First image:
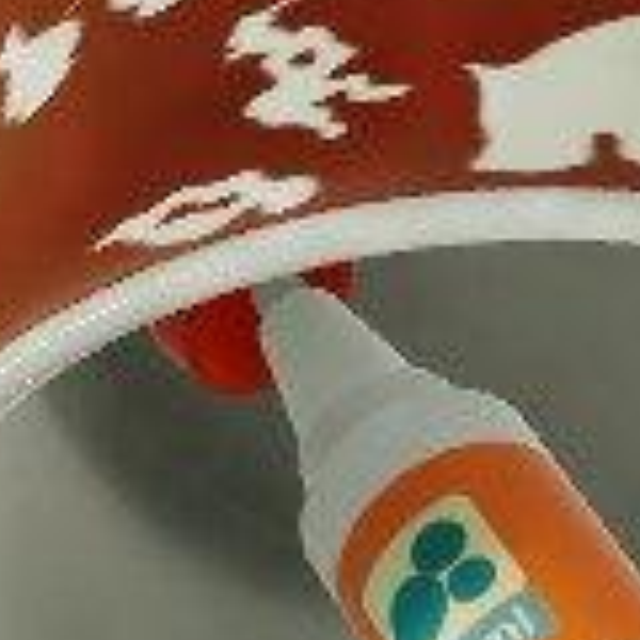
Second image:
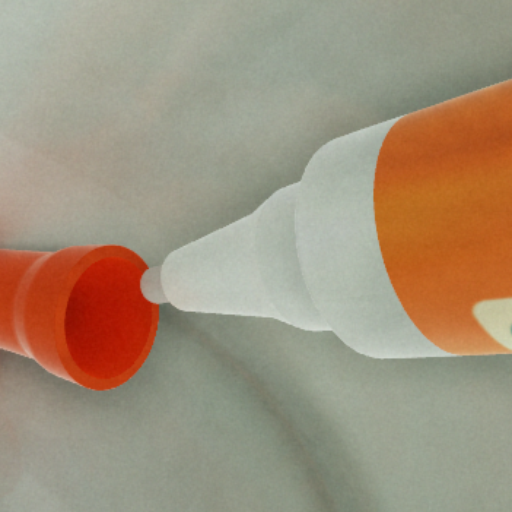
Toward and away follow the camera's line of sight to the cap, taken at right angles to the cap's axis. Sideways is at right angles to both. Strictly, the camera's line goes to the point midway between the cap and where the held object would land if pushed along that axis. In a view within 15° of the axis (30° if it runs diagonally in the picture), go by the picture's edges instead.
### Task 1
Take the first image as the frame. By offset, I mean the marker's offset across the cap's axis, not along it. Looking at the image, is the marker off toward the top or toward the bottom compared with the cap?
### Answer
It's off toward the top of the image.

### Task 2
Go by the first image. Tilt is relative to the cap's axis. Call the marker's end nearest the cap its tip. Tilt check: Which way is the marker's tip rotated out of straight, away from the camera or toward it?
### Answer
The tip is rotated 9° away from the camera.

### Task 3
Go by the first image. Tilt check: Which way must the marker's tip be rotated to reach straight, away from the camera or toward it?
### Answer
The tip must be rotated 9° toward the camera.

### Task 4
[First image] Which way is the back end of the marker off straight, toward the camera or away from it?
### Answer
Toward the camera, by 9°.

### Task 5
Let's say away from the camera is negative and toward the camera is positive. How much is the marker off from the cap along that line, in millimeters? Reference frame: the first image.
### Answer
+4.4 mm

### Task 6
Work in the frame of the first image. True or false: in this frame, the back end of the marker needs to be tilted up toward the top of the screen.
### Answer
True

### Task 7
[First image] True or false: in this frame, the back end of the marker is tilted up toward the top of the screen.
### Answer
False
